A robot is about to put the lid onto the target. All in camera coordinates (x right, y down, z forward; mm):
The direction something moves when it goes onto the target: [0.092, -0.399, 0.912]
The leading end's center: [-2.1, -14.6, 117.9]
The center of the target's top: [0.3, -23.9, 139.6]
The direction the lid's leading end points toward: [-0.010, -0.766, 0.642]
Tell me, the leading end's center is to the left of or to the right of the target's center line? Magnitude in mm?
left, 0.2 mm
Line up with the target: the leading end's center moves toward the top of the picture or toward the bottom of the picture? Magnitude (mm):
down, 0.2 mm
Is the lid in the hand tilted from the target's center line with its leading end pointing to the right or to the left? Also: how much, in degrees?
left, 5°
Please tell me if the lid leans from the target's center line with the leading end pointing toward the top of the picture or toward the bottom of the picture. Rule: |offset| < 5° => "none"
up
